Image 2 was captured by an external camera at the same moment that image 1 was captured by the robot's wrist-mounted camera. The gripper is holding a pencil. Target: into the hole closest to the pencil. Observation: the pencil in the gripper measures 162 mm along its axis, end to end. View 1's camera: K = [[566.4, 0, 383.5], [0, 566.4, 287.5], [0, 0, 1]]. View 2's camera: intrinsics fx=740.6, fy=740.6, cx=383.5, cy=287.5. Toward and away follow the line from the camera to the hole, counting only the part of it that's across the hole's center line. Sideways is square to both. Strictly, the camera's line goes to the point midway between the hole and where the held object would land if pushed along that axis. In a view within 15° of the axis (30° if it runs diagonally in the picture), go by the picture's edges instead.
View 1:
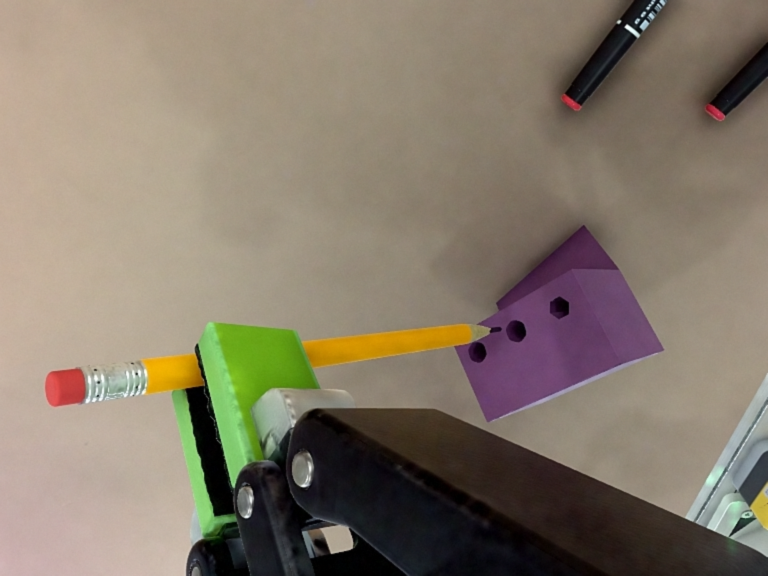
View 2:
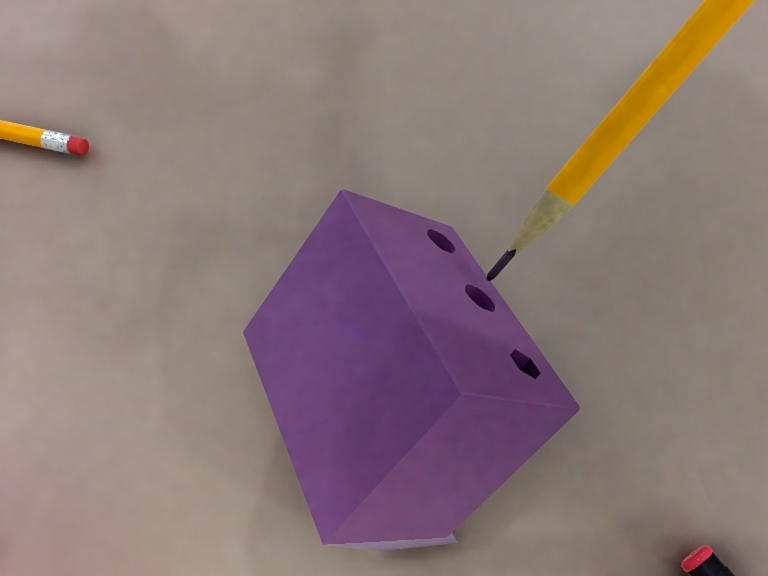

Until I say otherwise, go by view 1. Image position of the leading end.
[500, 328]

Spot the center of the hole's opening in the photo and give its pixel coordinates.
[516, 331]

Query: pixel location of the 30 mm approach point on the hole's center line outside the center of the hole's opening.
[474, 337]

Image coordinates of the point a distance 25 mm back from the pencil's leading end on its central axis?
[465, 333]

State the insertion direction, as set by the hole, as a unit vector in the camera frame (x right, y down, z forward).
[0.67, -0.02, 0.74]

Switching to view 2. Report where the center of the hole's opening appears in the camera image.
[480, 298]

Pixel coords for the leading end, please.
[487, 280]

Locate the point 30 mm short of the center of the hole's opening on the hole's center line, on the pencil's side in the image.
[565, 198]

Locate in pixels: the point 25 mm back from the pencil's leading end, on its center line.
[557, 199]

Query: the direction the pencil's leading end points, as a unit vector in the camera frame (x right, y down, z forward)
[-0.56, 0.71, 0.43]

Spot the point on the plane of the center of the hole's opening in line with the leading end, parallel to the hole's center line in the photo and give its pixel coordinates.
[480, 288]

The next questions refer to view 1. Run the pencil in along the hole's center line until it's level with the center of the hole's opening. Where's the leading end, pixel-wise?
[504, 328]

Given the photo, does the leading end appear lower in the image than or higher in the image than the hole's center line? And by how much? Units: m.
0.0017 m higher

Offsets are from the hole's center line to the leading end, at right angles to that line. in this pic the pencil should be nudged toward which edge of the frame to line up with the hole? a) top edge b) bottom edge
b

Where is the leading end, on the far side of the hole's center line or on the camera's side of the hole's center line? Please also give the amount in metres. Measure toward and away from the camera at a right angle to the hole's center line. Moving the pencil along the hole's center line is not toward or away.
0.0049 m to the far side

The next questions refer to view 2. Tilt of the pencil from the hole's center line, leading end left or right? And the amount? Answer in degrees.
0°
